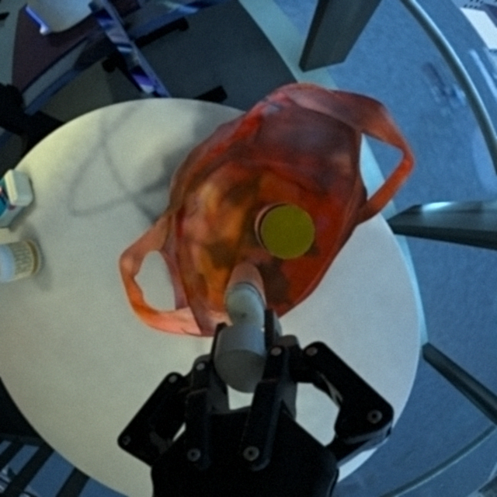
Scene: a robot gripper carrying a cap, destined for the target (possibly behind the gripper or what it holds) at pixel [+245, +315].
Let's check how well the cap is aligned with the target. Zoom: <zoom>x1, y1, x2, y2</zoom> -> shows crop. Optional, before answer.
<zoom>180, 290, 290, 400</zoom>
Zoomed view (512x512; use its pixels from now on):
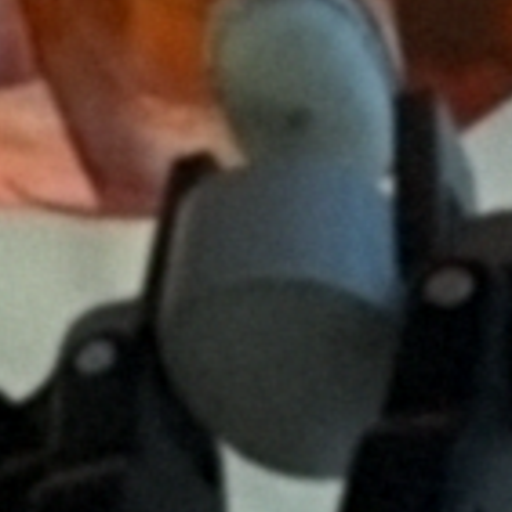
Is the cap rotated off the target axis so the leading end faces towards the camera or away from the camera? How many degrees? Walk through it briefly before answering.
Leading end at (311, 274)
20 mm back along its center line: (307, 387)
If it were straight, that would be at (307, 354)
The difference has a component of 36.7 px away from the camera
At about 6.48 px/mm, that's 36.7 / 6.48 = 5.7 mm
Its tail end leans asin(5.7 / 20) = 17° that way, so its leading end points towards the camera
Final answer: towards, 17 deg
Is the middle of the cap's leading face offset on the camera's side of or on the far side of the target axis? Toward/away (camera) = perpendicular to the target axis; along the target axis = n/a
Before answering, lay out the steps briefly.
Leading end at (311, 274), target at (303, 122)
Gap along the axis ≈ 34.9 mm
Pushed straight on, it lands at (316, 169)
Its miss has a component of 46.1 px away from the camera
Scale that way ≈ 5.55 px/mm
Offset = 46.1 / 5.55 = 8.3 mm
Final answer: far side
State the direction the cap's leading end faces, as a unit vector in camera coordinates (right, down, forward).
[0.02, -0.40, 0.92]
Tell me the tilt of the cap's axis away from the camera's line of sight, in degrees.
46 deg
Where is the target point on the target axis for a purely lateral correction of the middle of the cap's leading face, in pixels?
(295, 220)
